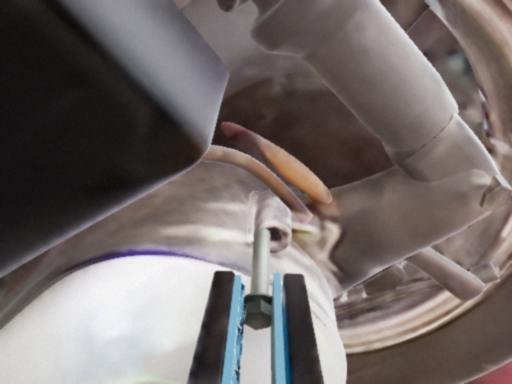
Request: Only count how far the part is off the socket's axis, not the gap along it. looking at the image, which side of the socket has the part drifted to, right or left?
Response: left
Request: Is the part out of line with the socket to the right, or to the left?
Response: left
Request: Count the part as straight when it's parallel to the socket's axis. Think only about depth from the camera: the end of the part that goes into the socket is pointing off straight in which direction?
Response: Toward the camera
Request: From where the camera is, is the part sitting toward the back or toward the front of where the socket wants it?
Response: front
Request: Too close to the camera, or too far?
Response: Too close.
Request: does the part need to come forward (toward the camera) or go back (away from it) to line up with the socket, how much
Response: back, 6.9 mm
